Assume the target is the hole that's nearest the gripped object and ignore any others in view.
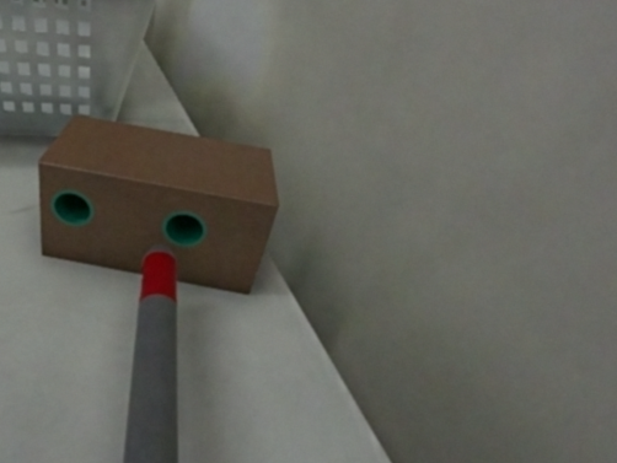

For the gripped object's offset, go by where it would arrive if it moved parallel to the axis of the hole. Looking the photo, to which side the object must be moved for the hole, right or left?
Right
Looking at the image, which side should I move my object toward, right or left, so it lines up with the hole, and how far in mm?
Right, 7.2 mm
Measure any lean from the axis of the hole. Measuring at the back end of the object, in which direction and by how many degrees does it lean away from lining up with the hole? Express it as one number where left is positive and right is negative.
-6.3°
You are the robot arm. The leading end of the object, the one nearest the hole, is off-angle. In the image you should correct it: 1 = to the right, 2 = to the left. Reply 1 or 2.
1
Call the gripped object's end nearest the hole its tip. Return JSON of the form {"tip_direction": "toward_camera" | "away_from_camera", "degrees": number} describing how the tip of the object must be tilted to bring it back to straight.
{"tip_direction": "toward_camera", "degrees": 4.3}
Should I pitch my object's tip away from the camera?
No.
